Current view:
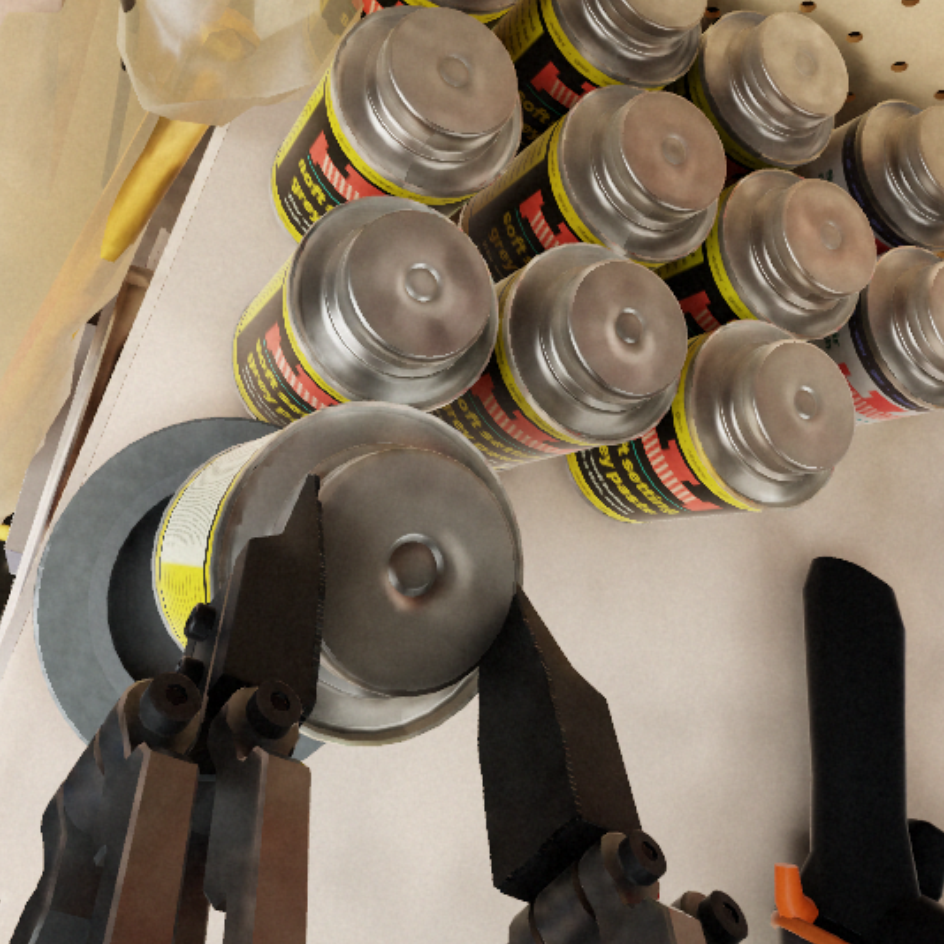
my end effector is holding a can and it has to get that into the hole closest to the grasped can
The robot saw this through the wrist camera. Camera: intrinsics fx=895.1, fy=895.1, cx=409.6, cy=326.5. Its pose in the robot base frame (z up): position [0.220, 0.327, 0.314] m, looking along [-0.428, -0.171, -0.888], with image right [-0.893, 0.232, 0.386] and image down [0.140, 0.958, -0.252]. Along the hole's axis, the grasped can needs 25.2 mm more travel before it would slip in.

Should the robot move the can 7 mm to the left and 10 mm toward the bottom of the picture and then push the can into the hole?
No. Tilt the can's tail end 2° toward the top of the picture, pivoting on its leading end. Then make that move, and guide it straight in.
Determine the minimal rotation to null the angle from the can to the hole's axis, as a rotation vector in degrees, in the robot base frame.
[2, 0, 0]
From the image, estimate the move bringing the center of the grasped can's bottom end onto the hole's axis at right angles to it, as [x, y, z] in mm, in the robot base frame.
[9.5, 7.4, 0.0]
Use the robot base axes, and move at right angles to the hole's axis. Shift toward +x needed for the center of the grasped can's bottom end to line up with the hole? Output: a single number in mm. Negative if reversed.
10
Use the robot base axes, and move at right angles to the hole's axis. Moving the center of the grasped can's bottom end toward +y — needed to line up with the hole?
yes
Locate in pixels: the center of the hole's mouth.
(227, 593)
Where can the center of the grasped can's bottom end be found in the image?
(274, 559)
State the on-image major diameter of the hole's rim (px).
244
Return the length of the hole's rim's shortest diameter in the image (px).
226
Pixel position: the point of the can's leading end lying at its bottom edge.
(267, 687)
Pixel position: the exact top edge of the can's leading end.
(280, 439)
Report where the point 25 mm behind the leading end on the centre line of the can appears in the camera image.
(299, 560)
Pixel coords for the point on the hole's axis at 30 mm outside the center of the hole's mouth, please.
(250, 595)
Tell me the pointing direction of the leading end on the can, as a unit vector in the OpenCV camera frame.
[-0.40, 0.21, 0.89]
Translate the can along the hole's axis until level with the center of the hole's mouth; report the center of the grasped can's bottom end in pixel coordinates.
(253, 560)
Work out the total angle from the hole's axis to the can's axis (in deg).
2
